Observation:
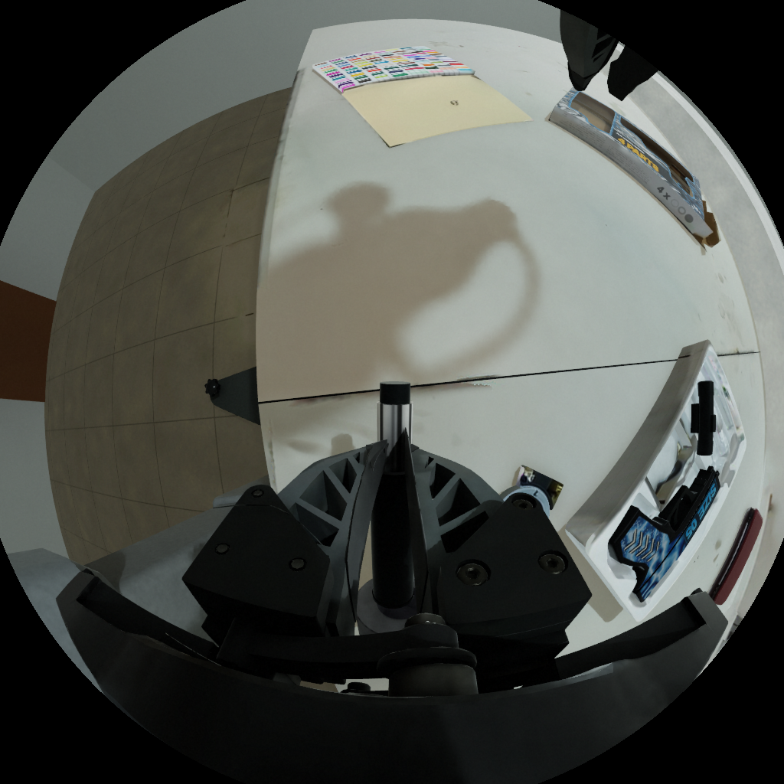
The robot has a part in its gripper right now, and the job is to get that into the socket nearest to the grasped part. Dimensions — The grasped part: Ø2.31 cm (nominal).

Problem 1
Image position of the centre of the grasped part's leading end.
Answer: [393, 594]

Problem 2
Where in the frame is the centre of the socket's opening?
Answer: [400, 601]

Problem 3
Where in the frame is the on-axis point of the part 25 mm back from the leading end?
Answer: [393, 563]

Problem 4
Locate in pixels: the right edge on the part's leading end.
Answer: [413, 594]

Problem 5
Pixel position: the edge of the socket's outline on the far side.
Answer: [400, 584]

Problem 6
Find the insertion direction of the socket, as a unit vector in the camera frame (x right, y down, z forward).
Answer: [0.02, 0.99, 0.17]

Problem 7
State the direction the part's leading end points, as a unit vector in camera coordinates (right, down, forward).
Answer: [-0.01, 0.99, 0.13]

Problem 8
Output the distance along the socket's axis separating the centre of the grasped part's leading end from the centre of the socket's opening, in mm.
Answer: 10

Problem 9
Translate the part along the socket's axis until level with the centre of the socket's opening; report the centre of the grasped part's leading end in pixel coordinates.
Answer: [393, 604]

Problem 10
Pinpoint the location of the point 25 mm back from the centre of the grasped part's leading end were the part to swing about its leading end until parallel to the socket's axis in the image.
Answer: [392, 564]

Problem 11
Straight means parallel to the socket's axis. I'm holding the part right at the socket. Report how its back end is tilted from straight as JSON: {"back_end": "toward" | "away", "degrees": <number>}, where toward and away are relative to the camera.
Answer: {"back_end": "away", "degrees": 2}

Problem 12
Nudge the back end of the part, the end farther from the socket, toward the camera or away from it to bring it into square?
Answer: Toward the camera

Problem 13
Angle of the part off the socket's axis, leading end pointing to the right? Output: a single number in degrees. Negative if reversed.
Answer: -1

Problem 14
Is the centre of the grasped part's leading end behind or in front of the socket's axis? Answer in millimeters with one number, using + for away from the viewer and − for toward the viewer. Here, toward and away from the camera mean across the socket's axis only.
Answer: -3

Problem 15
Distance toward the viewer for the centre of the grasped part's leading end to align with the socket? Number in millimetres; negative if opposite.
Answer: -3

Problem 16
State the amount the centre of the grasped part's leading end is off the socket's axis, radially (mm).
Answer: 5
